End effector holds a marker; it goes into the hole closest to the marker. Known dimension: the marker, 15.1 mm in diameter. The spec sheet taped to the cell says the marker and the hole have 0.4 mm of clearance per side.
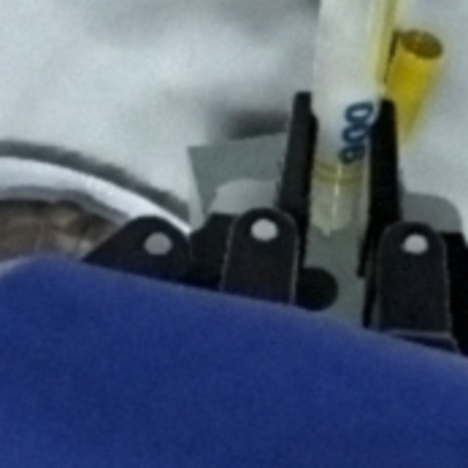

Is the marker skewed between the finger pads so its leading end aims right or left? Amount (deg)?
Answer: 0.5° left

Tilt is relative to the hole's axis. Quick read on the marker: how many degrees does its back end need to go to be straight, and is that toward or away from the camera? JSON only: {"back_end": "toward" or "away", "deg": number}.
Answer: {"back_end": "toward", "deg": 6.3}

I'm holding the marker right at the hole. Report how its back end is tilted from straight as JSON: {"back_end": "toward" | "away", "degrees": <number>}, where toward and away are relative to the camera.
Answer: {"back_end": "away", "degrees": 6.3}

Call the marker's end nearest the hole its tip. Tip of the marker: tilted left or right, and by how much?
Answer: Right by 5.1°

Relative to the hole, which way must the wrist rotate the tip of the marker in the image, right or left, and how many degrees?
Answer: Left, 5.1 degrees

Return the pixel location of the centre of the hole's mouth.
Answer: (313, 288)

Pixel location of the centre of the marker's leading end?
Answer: (327, 232)

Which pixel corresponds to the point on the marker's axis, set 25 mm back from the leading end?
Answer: (336, 165)

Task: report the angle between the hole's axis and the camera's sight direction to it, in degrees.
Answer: 28.6

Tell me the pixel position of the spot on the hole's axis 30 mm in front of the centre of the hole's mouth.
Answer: (328, 237)

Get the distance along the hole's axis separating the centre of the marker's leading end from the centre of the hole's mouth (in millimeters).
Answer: 32

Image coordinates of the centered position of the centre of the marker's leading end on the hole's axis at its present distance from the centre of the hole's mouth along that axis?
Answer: (329, 234)

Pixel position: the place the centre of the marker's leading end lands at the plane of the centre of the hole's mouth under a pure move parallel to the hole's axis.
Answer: (311, 286)

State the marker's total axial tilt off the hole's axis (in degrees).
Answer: 8.1
